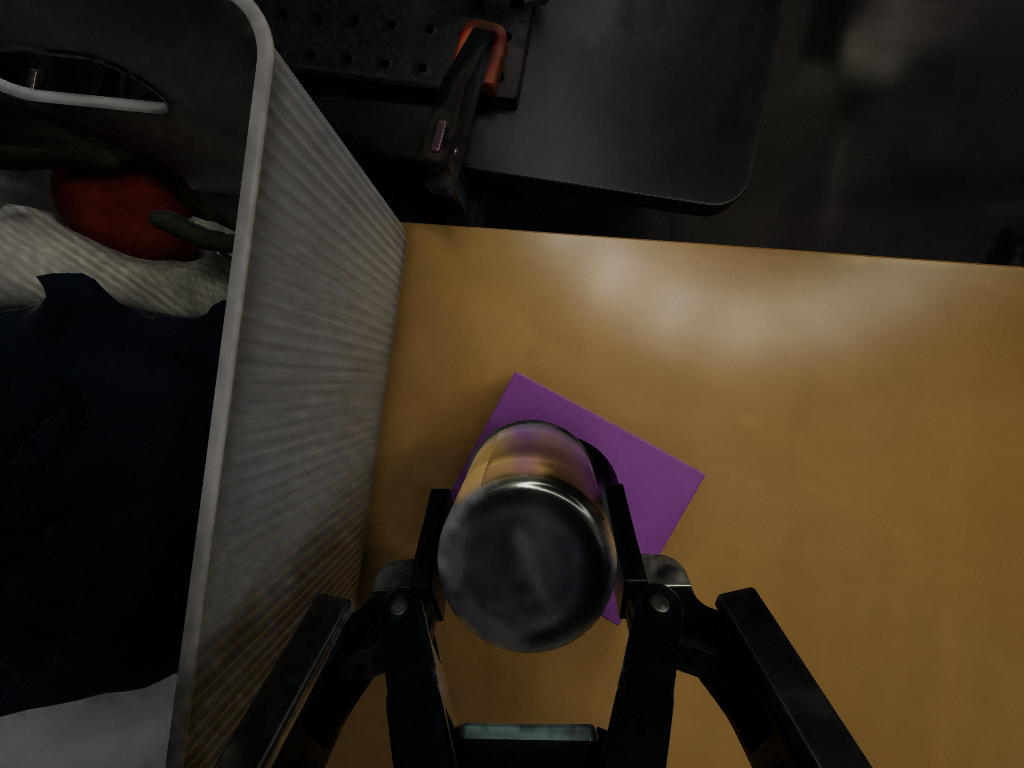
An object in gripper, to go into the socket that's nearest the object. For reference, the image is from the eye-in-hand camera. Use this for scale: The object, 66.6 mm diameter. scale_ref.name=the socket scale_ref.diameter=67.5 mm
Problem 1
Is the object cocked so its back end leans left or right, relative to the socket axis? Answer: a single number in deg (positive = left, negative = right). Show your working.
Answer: Leading end at (531, 485)
50 mm back along its center line: (529, 518)
If it were straight, that would be at (526, 519)
The difference has a component of 2.7 px right
At about 2.61 px/mm, that's 2.7 / 2.61 = 1.0 mm
Its back end leans asin(1.0 / 50) = 1° that way, so its leading end points left
=> -1
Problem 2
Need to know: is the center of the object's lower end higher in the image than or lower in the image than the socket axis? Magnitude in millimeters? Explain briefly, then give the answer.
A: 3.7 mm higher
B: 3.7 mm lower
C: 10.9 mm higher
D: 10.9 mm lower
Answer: Leading end at (531, 485), socket at (558, 495)
Gap along the axis ≈ 21.5 mm
Pushed straight in, it lands at (532, 475)
Its miss has a component of 19.5 px up in the image
Scale that way ≈ 1.79 px/mm
Offset = 19.5 / 1.79 = 10.9 mm
=> C
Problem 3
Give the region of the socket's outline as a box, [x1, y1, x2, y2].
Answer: [498, 435, 620, 556]
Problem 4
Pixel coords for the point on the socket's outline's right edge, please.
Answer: (620, 497)
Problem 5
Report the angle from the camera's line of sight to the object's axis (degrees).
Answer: 14°
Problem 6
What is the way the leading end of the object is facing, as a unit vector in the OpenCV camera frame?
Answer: [0.06, 0.00, 1.00]
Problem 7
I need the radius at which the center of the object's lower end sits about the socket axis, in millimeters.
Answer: 17.9 mm
